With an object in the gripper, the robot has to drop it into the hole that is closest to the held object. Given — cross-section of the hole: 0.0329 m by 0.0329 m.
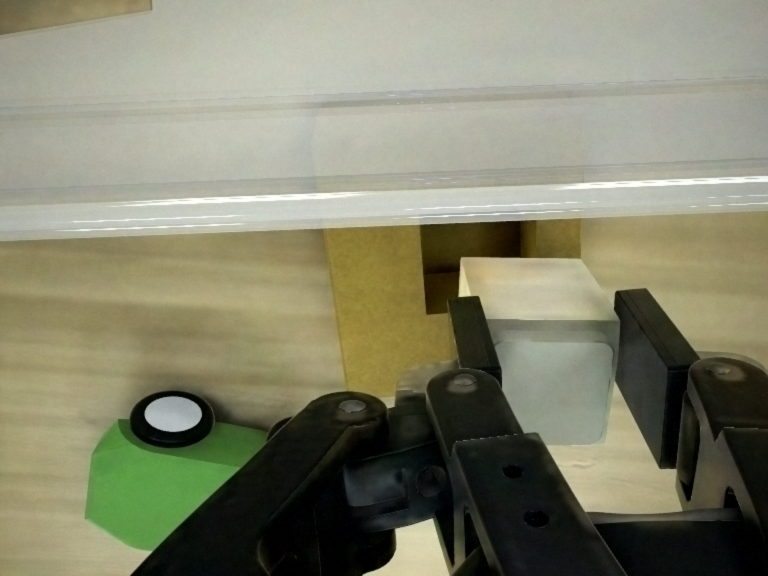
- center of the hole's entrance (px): (479, 261)
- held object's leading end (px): (515, 312)
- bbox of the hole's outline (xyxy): [418, 204, 536, 314]
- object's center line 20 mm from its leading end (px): (528, 346)
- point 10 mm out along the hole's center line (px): (483, 277)
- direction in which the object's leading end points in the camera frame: [0.01, -0.39, 0.92]
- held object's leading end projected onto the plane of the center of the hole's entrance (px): (505, 280)
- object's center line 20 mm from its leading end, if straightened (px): (529, 353)
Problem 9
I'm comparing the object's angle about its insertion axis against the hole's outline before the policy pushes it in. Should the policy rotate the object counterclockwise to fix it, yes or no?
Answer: Yes.
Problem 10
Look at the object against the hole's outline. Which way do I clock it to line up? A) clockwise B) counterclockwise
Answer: B
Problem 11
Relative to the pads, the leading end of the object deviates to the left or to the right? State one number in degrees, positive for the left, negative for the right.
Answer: 1.0
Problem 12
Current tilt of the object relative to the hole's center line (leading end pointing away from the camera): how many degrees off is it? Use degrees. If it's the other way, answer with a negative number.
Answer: 6.0
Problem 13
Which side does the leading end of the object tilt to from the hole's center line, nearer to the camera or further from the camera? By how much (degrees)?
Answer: further, 6.0 degrees
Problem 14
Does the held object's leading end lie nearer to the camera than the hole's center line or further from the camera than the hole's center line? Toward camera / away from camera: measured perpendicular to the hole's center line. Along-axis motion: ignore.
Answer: further
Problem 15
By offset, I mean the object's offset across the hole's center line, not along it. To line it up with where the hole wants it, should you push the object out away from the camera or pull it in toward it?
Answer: Pull in
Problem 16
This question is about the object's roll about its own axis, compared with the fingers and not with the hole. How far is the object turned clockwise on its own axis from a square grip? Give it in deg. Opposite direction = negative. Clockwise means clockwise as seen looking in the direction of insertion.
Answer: 4.9
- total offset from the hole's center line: 10 mm
